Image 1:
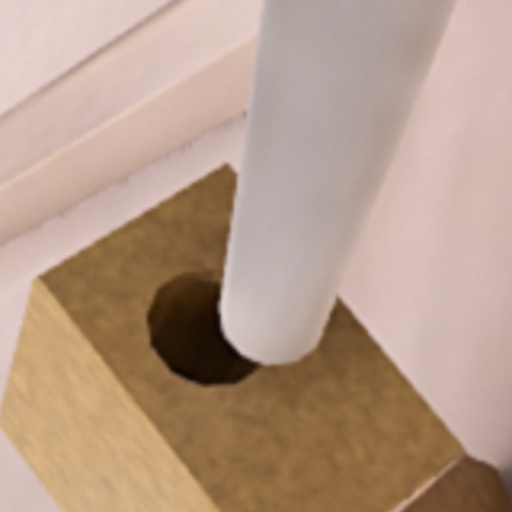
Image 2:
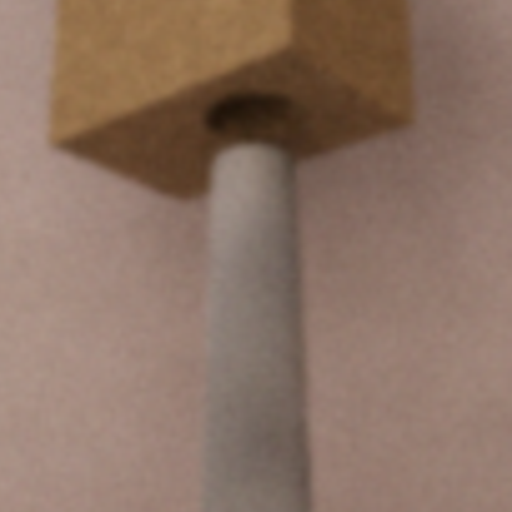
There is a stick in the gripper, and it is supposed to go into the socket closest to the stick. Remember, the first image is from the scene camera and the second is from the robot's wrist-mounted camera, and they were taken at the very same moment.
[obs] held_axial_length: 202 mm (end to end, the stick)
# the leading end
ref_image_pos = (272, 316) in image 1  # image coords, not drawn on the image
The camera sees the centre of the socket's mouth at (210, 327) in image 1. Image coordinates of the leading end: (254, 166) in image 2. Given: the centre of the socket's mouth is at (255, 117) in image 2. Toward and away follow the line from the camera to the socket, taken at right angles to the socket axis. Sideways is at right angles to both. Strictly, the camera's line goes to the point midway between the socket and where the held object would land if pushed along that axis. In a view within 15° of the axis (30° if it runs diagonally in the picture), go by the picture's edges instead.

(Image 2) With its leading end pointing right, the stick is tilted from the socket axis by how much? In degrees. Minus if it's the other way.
0
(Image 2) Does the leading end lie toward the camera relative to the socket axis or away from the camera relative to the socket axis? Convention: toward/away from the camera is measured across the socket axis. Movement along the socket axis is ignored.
away
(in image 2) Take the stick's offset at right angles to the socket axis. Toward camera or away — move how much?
4 mm toward the camera.
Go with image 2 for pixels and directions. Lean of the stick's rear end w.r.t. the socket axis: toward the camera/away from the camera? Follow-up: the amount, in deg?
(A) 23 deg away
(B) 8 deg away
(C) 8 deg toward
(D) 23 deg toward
C
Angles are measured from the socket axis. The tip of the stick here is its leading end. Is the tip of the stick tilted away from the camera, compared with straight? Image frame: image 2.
Yes
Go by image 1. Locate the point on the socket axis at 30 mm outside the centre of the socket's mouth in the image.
(320, 119)
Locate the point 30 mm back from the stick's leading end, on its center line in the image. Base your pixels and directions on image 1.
(333, 92)
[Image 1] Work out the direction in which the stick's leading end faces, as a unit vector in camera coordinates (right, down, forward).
[-0.07, 0.45, 0.89]
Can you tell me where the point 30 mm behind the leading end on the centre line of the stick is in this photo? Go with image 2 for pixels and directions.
(256, 454)
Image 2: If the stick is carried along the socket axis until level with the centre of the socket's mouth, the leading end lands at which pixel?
(254, 136)
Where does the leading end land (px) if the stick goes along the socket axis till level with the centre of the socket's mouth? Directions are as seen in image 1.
(261, 334)
